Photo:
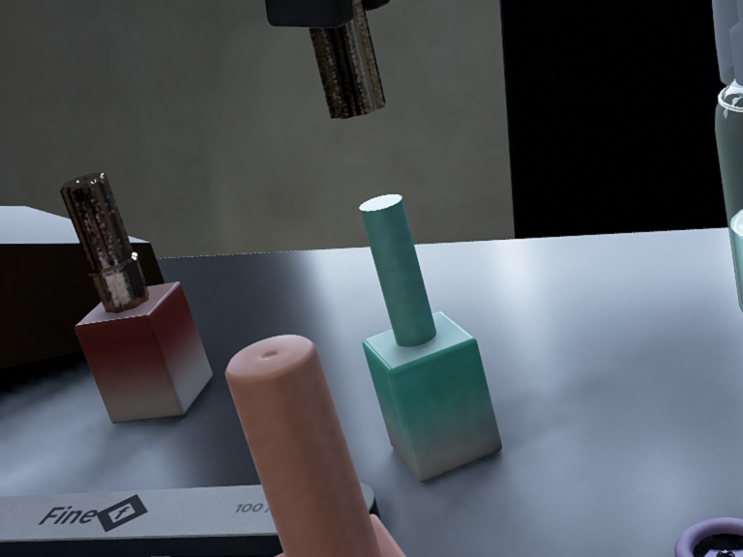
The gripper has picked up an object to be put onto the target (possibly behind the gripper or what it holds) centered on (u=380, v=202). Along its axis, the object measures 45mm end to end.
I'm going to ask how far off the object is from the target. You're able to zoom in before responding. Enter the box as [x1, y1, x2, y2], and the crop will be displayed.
[250, 10, 520, 280]
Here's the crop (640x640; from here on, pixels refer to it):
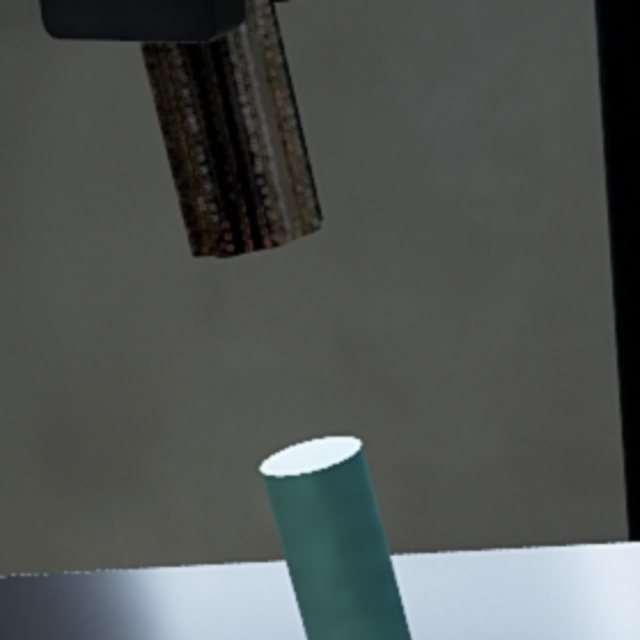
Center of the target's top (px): (310, 456)
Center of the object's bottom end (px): (257, 237)
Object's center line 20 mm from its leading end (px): (215, 59)
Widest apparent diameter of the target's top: 104 px
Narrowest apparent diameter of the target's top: 29 px
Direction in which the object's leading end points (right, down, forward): [0.22, 0.91, 0.36]

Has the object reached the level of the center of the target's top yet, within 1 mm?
No
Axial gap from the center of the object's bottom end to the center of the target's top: 25.0 mm
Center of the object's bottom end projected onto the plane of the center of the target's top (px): (313, 446)
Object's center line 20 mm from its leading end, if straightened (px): (211, 60)

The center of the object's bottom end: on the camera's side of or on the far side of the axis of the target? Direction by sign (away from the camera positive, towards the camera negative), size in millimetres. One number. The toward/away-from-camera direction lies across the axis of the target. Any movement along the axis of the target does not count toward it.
+3.6

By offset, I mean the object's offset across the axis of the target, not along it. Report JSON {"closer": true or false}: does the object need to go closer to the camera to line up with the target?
{"closer": true}
